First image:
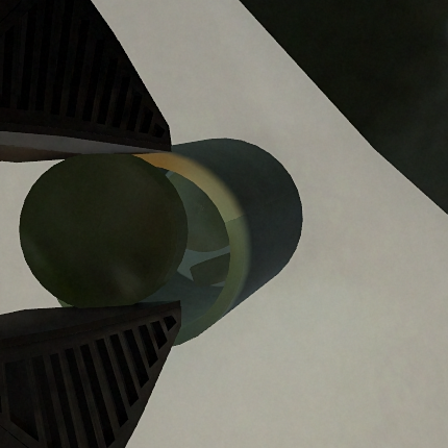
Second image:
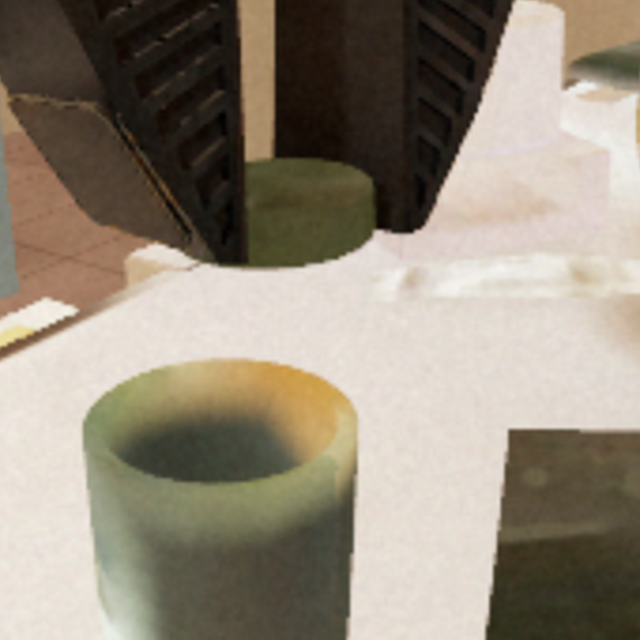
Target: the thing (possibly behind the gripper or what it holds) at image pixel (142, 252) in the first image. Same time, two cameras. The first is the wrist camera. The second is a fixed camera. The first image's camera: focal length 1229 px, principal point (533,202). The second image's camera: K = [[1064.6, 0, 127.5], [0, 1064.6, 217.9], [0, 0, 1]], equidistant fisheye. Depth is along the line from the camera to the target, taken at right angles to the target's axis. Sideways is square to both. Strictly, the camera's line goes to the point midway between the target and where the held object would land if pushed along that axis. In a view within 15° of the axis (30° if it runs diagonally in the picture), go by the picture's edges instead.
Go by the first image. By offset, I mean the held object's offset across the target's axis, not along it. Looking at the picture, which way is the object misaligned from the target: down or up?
Up

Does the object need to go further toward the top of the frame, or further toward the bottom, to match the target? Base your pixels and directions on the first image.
Further toward the bottom
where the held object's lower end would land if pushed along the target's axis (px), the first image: (156,212)
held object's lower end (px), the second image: (274,235)
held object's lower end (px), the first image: (112,227)
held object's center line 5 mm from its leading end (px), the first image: (100,231)
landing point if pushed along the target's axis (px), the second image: (276,410)

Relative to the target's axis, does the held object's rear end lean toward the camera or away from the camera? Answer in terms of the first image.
away
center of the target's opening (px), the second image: (219,418)
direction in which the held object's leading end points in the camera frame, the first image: [0.02, -0.11, 0.99]

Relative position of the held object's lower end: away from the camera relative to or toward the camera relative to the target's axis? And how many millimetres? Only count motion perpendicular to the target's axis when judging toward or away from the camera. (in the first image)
toward, 5.3 mm
